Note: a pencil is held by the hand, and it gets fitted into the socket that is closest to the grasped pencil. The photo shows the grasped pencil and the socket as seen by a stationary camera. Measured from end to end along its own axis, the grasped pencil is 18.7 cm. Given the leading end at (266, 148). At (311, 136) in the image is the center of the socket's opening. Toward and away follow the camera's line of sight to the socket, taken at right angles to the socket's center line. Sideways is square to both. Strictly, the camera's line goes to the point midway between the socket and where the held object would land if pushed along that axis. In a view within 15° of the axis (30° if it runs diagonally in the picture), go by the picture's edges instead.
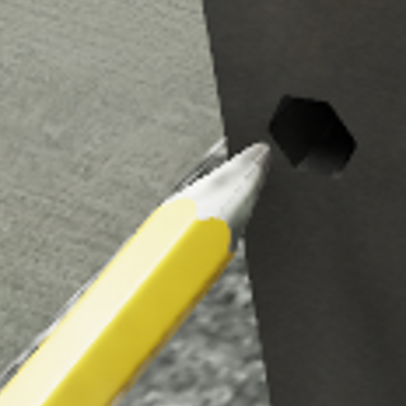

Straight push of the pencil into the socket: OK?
Not yet. Tilt the pencil's tail end 10 degrees toward the viewer, pivoting on its leading end. Move the pencil 2.2 mm to the right. Then guide it straight in.
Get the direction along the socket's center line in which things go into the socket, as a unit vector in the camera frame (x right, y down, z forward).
[0.44, -0.59, 0.67]
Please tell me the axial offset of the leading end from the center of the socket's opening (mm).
4.2 mm
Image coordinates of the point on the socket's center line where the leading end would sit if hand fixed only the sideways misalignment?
(288, 163)
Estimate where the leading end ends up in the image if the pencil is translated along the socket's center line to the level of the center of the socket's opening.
(289, 122)
